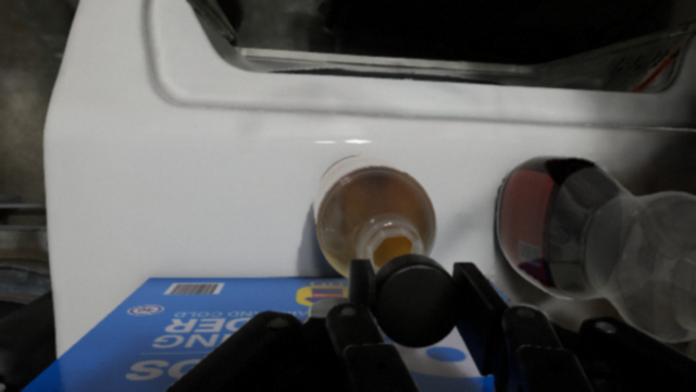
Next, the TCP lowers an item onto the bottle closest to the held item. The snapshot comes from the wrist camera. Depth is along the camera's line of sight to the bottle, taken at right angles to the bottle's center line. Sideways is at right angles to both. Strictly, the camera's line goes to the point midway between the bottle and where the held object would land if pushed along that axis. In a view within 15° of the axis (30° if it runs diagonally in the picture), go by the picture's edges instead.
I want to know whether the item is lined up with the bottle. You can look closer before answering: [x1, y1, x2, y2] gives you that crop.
[340, 210, 510, 380]
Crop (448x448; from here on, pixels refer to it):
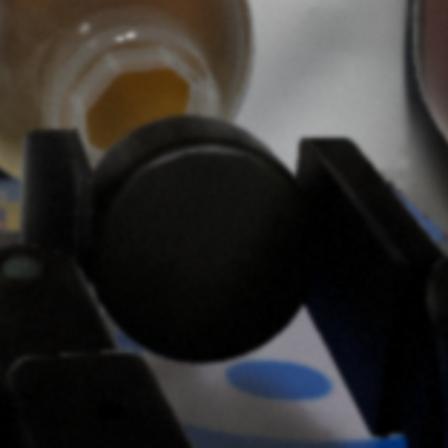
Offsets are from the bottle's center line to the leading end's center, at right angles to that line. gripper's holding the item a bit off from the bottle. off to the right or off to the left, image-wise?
to the left
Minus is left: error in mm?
-2.1 mm
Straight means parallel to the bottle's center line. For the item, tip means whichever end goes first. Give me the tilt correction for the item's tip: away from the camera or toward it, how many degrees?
Toward the camera, 4.5°
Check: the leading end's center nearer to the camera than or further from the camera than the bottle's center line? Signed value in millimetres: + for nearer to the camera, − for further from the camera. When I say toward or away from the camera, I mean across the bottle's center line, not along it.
-2.7
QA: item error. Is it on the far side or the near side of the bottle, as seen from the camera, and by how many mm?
Far side, 2.7 mm
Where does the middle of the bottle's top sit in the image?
(150, 132)
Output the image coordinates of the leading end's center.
(187, 223)
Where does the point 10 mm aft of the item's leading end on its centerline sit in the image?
(201, 246)
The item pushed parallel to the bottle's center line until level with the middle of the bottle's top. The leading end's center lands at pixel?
(147, 152)
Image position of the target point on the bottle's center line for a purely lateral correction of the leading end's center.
(191, 199)
